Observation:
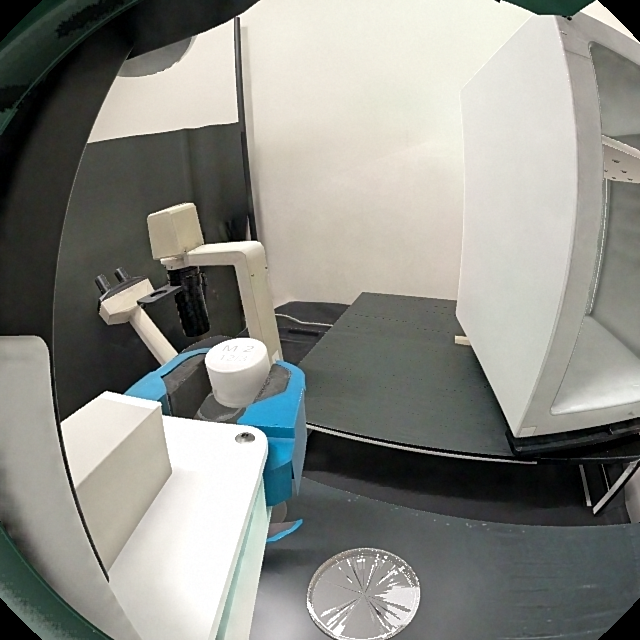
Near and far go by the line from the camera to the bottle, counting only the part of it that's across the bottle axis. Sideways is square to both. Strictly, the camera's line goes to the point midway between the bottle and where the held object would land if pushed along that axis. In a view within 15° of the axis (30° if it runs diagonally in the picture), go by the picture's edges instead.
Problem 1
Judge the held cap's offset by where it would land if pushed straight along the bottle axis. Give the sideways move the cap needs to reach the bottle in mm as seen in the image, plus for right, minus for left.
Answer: -19 mm
